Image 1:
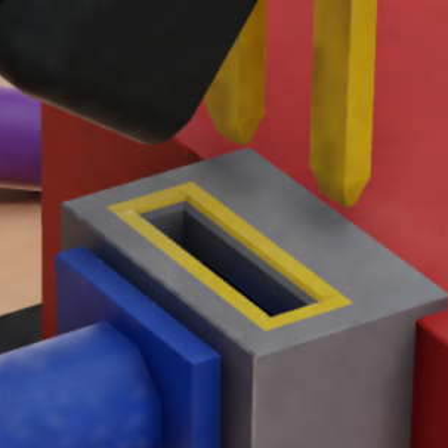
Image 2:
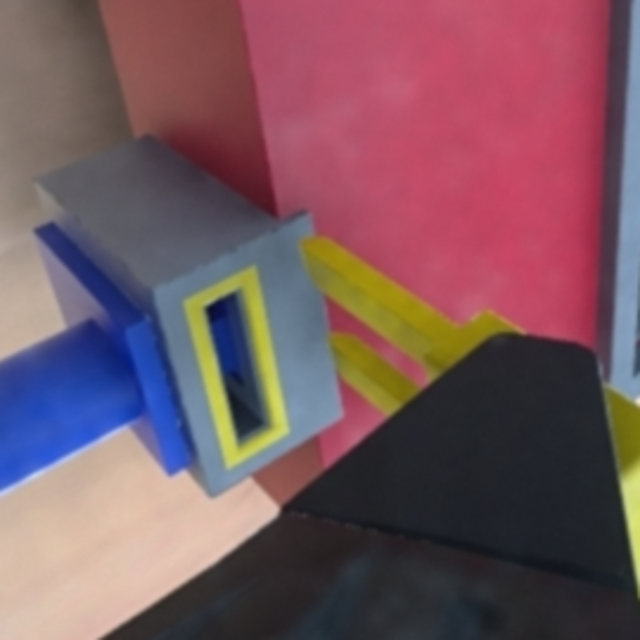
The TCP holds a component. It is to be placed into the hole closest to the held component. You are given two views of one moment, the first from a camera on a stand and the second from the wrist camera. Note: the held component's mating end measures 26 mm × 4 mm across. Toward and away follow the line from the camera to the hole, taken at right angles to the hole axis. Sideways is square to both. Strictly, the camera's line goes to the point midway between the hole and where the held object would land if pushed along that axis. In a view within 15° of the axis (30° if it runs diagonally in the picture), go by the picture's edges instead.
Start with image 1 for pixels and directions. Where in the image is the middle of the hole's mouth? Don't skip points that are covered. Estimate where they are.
[227, 254]

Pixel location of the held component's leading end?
[285, 168]

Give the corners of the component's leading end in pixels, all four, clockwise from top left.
[211, 133], [227, 127], [361, 205], [345, 212]

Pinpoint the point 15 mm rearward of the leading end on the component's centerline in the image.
[288, 55]

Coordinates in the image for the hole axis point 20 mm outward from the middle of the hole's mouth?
[230, 100]

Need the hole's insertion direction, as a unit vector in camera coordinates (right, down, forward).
[0.01, 0.82, 0.57]

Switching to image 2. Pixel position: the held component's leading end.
[318, 298]

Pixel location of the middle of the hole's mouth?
[240, 372]

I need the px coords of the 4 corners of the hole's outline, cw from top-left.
[203, 308], [243, 288], [273, 428], [238, 449]

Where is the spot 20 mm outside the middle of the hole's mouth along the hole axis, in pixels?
[315, 442]

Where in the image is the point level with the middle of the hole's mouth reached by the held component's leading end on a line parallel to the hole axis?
[306, 289]

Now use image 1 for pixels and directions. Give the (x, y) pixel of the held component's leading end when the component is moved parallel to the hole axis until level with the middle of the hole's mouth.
[285, 194]

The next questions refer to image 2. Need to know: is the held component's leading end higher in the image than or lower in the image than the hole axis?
higher

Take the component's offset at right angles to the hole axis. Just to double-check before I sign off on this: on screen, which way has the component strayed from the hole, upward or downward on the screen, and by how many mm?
Upward, 16 mm

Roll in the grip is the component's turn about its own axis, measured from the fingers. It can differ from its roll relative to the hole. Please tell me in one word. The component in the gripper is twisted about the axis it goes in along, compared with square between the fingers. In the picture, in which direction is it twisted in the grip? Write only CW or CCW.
CCW

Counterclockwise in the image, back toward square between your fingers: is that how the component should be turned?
No

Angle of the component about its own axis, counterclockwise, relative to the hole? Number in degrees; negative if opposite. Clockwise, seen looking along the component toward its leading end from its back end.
+7

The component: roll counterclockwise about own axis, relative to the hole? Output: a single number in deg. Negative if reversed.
+7

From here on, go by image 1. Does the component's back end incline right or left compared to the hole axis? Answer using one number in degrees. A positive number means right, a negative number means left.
0
